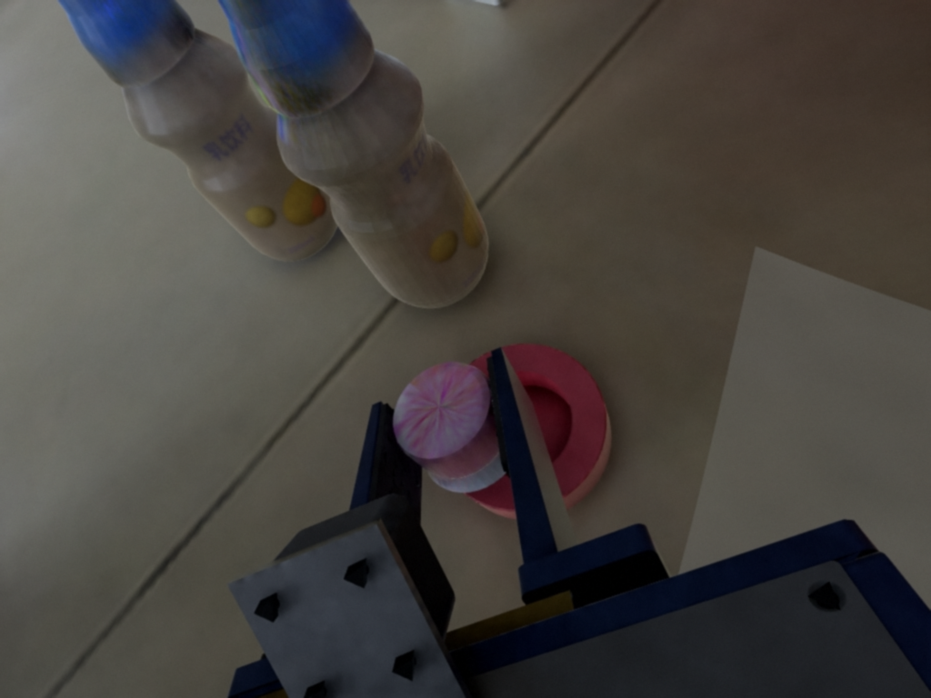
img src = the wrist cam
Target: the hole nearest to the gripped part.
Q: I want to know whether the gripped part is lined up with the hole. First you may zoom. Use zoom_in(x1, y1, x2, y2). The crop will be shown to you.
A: zoom_in(390, 320, 700, 630)
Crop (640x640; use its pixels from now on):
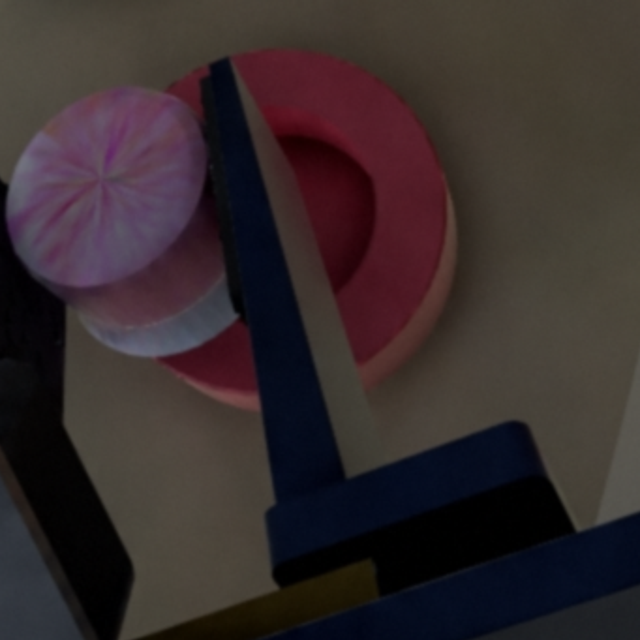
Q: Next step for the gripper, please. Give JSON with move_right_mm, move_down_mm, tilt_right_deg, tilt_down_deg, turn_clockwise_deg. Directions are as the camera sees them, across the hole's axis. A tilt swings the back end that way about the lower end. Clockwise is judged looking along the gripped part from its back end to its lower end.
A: {"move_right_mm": 12.8, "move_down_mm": -10.7, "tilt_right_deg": 6, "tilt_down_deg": 8, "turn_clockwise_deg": 0}
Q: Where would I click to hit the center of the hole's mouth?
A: (262, 210)
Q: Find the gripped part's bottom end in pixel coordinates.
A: (167, 246)
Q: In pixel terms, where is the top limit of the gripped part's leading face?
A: (173, 146)
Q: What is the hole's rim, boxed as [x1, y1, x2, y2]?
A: [154, 105, 376, 323]
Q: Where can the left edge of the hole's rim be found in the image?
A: (154, 221)
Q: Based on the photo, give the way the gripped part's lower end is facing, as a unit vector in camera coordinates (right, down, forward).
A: [0.41, 0.53, 0.75]
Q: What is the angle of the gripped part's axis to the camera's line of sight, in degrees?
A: 35
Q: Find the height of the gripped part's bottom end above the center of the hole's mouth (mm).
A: 17.5
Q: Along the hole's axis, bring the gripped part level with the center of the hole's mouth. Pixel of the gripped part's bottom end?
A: (195, 273)
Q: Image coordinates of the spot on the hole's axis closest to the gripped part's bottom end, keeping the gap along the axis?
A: (238, 178)
